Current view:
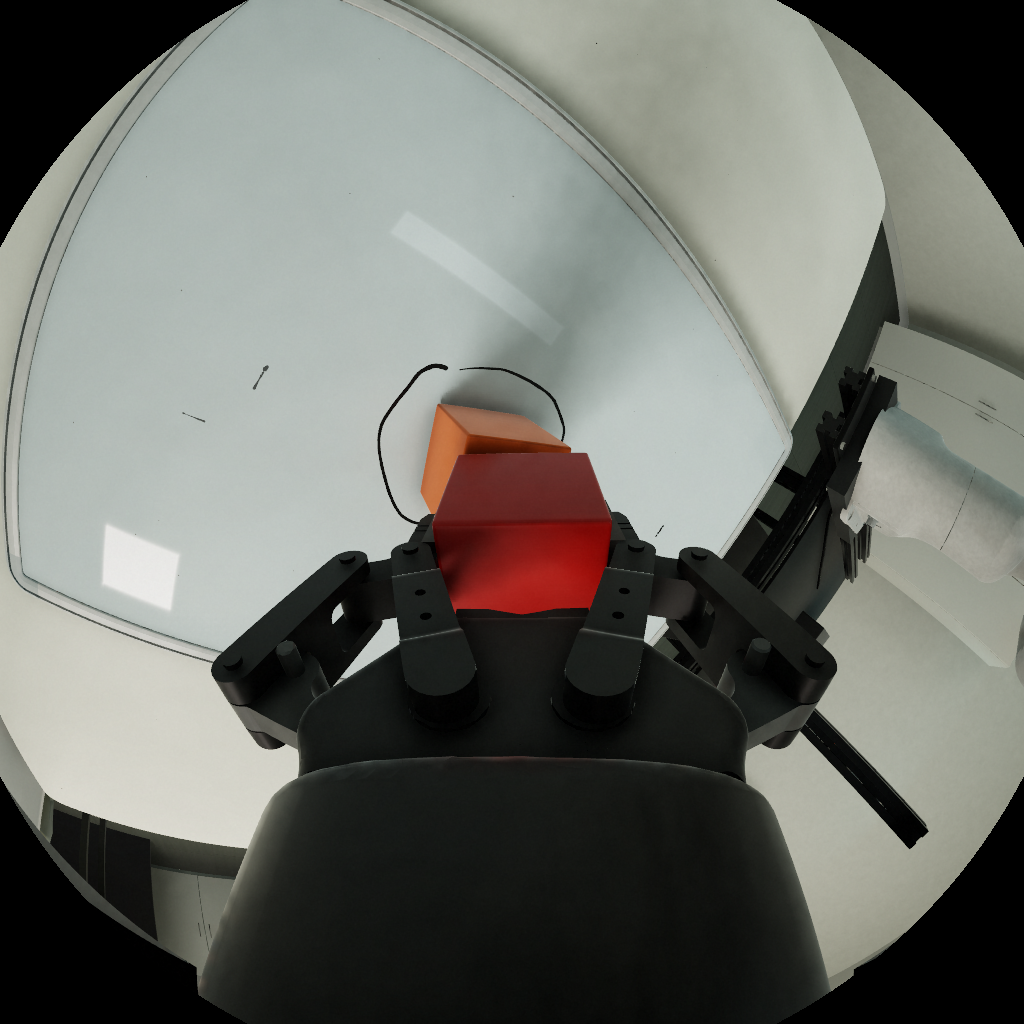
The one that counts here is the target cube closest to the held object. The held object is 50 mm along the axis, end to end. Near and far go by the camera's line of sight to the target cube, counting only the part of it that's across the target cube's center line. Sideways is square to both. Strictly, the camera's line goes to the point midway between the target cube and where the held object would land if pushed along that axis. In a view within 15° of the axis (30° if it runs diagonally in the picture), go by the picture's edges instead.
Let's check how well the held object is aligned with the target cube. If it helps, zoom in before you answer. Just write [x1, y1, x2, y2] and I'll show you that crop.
[340, 340, 640, 640]
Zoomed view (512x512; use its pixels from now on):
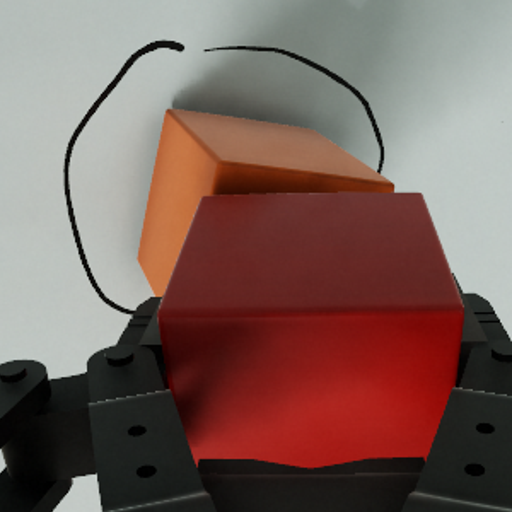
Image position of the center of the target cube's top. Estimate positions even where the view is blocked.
[290, 265]
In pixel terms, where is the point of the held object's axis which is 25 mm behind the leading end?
[313, 348]
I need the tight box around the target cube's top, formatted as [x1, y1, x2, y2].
[179, 162, 397, 348]
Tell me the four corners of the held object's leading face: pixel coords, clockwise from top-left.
[200, 194], [423, 190], [411, 369], [219, 372]
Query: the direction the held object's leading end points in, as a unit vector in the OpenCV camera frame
[0.03, -0.51, 0.86]
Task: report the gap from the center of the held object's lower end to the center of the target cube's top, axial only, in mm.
13
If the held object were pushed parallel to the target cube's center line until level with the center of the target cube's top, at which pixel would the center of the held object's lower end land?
[291, 264]
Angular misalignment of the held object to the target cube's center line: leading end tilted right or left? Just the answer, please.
Right
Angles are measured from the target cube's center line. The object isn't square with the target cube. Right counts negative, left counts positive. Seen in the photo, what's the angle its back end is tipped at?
20°
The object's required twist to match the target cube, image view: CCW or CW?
CW
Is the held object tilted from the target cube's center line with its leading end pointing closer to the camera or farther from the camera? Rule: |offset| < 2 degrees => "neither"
Farther
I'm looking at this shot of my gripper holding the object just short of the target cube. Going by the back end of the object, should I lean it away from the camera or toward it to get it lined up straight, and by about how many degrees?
Away from the camera, 17°
